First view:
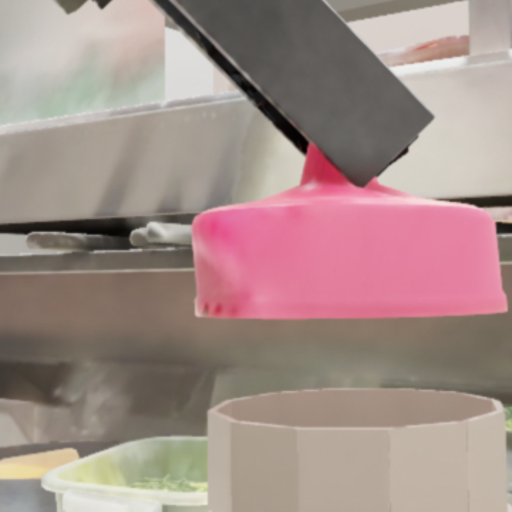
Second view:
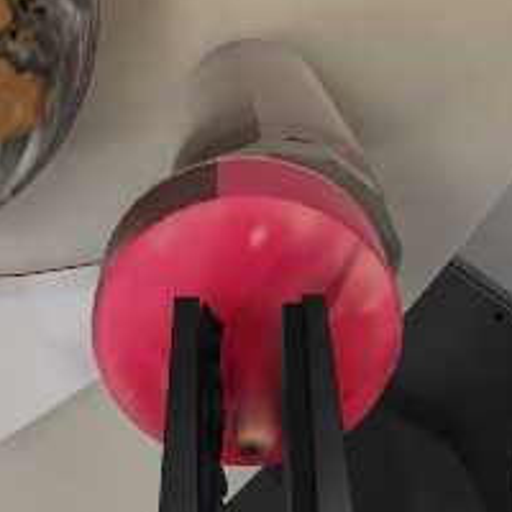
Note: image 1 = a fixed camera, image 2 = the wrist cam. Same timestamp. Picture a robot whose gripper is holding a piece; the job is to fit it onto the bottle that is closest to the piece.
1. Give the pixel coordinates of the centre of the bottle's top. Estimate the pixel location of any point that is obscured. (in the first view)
(357, 405)
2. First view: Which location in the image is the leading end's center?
(351, 312)
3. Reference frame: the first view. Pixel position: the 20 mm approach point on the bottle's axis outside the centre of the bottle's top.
(356, 297)
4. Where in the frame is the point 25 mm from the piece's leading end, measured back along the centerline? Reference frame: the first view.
(349, 186)
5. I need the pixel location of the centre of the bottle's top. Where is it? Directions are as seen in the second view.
(285, 267)
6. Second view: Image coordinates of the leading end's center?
(244, 296)
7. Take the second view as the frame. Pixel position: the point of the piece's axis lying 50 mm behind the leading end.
(252, 419)
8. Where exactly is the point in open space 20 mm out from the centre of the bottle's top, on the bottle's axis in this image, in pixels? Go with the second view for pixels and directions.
(293, 300)
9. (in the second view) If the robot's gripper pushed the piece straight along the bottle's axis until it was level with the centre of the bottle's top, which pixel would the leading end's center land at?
(242, 269)
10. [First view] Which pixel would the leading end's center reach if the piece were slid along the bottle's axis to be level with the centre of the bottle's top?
(352, 398)
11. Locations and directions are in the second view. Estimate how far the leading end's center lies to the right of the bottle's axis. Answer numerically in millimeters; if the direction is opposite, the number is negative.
-10
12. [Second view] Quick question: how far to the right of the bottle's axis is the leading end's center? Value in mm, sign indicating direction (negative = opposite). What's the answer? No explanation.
-10
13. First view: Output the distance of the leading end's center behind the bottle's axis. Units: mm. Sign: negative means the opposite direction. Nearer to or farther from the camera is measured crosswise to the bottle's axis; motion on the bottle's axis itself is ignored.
10
